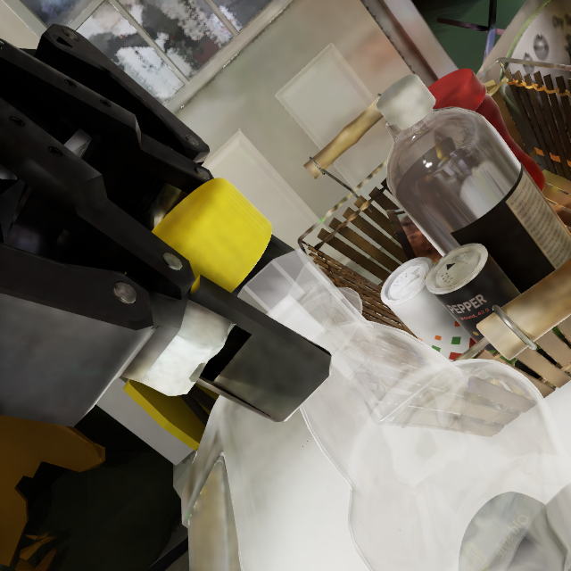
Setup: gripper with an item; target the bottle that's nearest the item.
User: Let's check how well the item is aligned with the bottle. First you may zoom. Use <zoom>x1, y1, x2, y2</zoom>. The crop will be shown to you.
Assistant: <zoom>130, 190, 350, 410</zoom>
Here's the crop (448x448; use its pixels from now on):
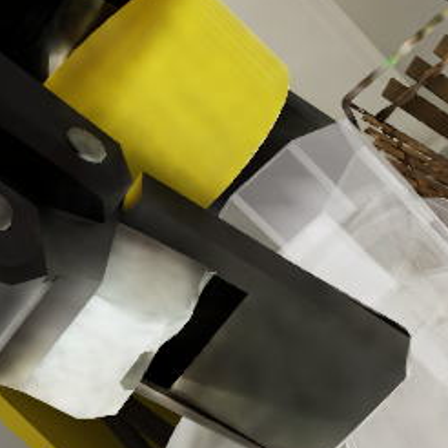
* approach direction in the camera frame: [0.65, 0.66, 0.37]
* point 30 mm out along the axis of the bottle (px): (101,33)
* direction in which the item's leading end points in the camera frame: [0.66, 0.65, 0.37]

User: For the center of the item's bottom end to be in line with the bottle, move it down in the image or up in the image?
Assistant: up

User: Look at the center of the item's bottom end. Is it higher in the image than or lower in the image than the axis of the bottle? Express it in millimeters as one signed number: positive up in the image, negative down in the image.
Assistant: -4.4

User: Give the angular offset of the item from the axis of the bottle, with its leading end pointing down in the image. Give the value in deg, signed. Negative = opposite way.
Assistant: -0.9

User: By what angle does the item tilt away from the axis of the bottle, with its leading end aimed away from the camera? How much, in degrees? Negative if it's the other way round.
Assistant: 0.0
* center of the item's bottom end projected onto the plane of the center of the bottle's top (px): (246,226)
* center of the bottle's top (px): (273,204)
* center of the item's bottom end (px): (185,166)
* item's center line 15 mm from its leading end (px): (95,82)
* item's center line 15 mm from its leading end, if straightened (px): (96,81)

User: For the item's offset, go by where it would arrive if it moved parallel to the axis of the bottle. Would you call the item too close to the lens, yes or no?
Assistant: No

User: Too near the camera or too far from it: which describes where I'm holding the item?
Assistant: Too far from it.
